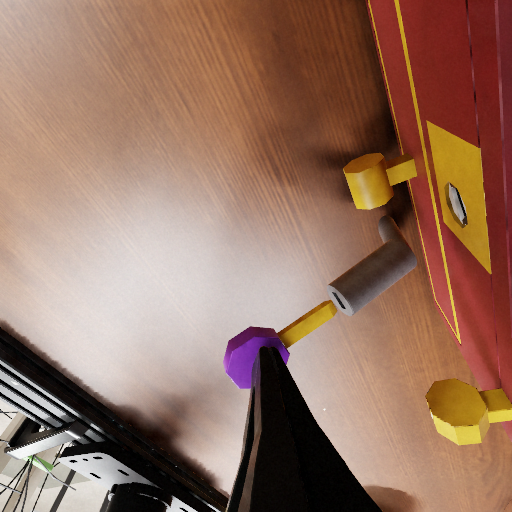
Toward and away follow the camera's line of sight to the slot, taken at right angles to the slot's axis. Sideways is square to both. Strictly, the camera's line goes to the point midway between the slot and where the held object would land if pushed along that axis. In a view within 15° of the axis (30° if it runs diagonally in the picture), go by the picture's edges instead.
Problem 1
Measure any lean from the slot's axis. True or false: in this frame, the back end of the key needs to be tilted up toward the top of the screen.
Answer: False

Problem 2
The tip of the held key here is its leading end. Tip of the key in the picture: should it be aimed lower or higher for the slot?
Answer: higher

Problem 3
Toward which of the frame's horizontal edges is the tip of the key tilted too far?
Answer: Toward the bottom edge

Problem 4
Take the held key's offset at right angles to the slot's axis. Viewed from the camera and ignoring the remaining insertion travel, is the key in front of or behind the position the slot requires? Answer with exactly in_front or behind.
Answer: in_front

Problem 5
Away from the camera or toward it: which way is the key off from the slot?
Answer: toward

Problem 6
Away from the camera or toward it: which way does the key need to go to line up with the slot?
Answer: away

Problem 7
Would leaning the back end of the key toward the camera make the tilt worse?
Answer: No

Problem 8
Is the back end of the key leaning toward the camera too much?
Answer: No

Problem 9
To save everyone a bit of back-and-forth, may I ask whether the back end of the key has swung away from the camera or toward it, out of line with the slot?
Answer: Away
